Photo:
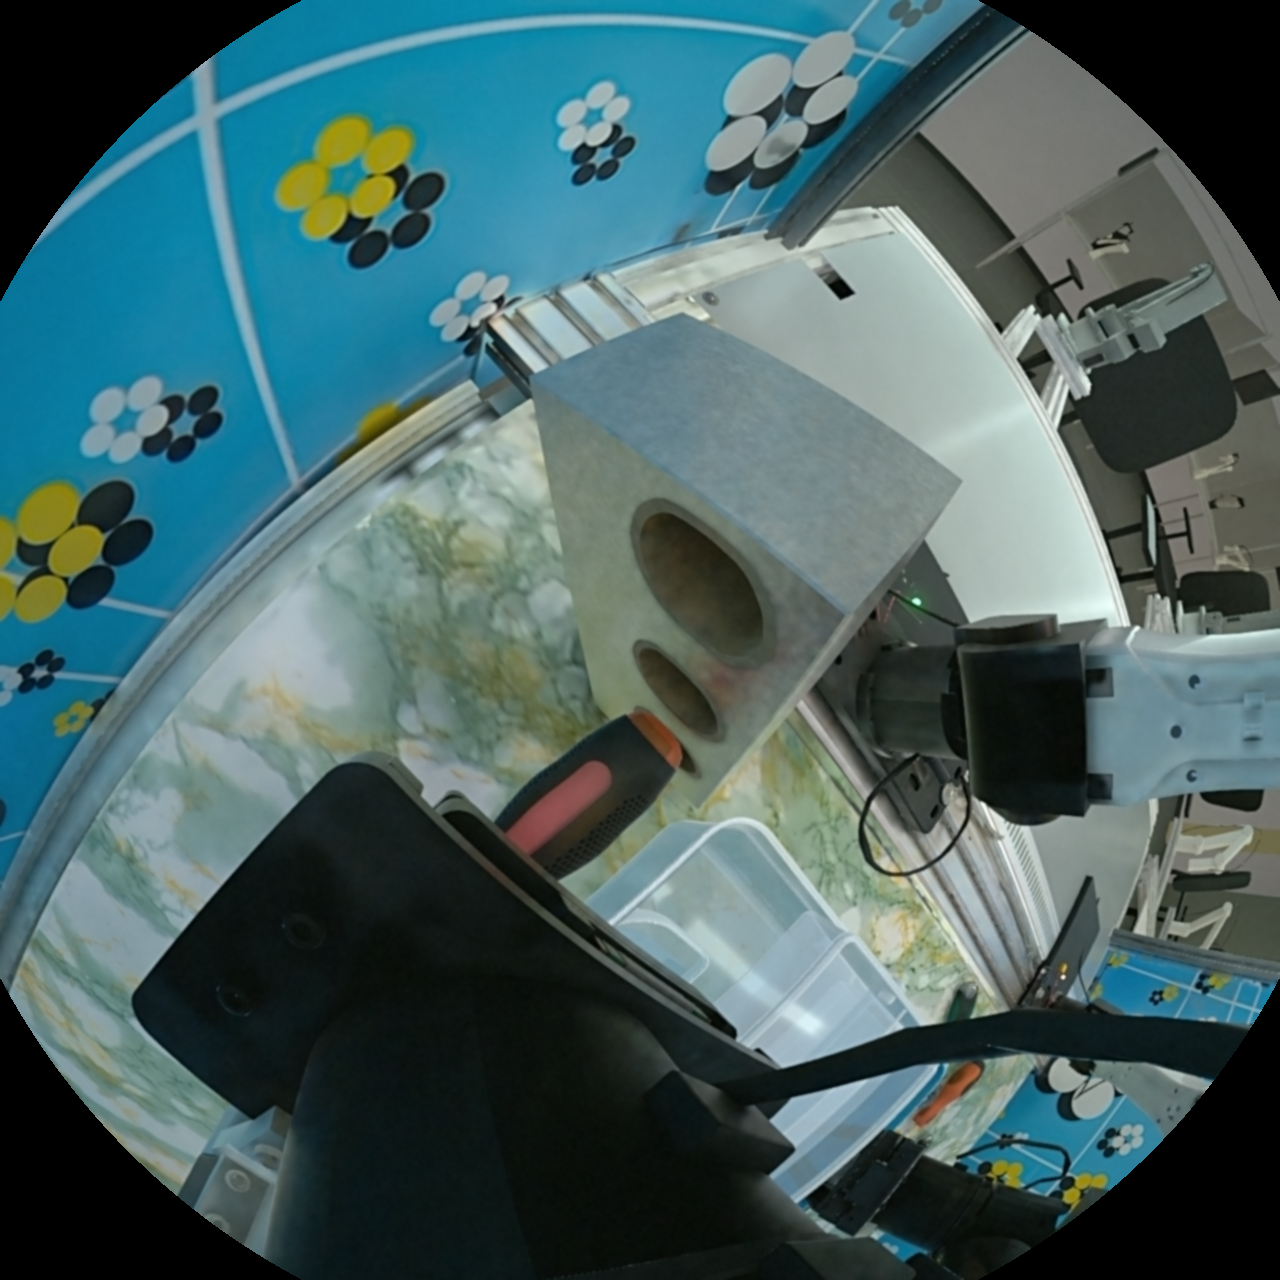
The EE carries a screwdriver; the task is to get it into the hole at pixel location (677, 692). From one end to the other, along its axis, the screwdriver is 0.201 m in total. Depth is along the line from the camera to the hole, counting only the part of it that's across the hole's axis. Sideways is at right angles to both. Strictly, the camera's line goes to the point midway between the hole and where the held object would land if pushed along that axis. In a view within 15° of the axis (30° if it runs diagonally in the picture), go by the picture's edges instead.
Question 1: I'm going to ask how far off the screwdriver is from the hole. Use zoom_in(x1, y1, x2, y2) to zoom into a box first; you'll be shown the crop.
zoom_in(540, 610, 860, 930)
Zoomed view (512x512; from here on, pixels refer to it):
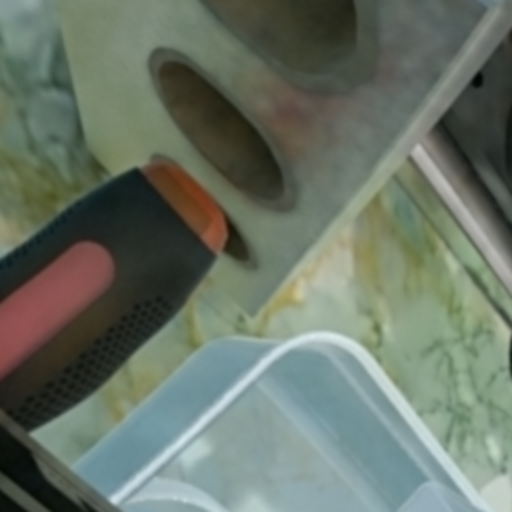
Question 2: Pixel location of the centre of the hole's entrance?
[219, 132]
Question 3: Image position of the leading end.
[204, 188]
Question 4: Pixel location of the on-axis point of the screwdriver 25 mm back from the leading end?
[102, 278]
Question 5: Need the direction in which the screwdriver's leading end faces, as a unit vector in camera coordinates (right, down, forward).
[0.75, -0.66, 0.11]
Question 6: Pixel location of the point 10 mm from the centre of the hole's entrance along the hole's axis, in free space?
[174, 172]
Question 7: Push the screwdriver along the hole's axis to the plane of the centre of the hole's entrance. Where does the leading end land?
[217, 175]
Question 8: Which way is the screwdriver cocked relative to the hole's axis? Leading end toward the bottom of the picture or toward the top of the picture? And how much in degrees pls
0.1 degrees up
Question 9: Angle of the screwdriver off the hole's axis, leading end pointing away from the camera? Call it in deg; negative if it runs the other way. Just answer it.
-12.3
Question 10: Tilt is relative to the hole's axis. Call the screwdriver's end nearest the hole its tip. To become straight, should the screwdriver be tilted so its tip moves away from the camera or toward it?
It should be tilted so its tip moves away from the camera.
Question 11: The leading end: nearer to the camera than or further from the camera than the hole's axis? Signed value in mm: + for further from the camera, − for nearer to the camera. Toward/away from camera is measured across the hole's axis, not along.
18.3
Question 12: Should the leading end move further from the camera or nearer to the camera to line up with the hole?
Nearer
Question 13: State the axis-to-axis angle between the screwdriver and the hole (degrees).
12.3
